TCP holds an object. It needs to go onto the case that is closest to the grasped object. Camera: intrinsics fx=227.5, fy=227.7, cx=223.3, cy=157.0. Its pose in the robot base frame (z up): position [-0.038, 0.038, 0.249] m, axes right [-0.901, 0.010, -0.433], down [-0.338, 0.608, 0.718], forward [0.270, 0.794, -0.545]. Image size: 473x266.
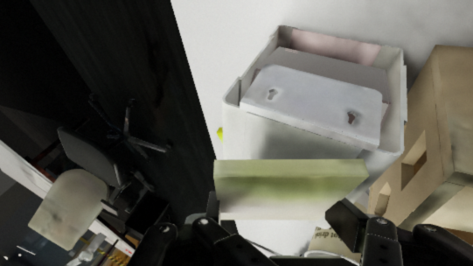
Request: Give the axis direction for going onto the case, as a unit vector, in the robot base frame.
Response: [0.00, 0.00, -1.00]
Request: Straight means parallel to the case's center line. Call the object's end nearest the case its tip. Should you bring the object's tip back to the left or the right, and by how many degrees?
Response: The right, 25°
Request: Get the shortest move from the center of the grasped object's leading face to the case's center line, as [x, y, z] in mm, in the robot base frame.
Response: [-4.5, 21.9, 0.0]
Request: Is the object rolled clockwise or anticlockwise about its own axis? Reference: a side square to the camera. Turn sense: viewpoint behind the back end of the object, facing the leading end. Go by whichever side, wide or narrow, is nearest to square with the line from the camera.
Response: clockwise
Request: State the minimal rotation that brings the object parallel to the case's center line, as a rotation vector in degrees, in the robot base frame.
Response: [6, 25, 0]
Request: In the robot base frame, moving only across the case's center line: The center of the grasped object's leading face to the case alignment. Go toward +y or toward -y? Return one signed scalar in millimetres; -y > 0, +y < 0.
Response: -21.9
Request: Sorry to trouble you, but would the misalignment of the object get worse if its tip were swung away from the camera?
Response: No
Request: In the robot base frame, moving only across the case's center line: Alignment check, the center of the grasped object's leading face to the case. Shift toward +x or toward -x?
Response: -x
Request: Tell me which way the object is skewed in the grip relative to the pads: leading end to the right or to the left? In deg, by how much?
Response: 0°
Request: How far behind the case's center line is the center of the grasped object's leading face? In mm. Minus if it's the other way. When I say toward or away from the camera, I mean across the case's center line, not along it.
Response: -21.9
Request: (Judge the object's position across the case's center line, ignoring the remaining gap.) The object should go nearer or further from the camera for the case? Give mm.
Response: Further, 21.9 mm.
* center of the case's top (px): [286, 178]
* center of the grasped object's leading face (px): [275, 188]
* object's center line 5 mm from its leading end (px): [276, 195]
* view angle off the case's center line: 55°
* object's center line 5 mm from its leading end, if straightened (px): [273, 194]
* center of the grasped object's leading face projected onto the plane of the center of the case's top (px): [286, 160]
